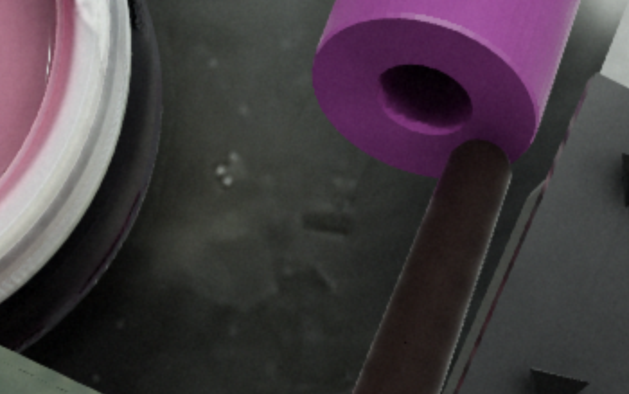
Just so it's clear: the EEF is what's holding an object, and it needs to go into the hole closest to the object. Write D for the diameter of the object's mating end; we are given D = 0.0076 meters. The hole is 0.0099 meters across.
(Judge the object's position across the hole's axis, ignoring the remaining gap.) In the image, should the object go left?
Yes
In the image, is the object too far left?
No
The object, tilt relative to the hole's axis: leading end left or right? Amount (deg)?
1° right
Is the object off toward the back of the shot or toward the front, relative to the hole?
Toward the back
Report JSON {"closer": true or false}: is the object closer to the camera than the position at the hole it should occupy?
{"closer": false}
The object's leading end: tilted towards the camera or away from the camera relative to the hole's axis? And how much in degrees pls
0°
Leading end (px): x=484, y=153
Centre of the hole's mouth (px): x=423, y=99
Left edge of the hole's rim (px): x=375, y=83
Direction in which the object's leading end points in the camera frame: [0.25, -0.70, 0.67]
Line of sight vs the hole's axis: 50°
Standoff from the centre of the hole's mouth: 1 mm
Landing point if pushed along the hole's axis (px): x=486, y=147
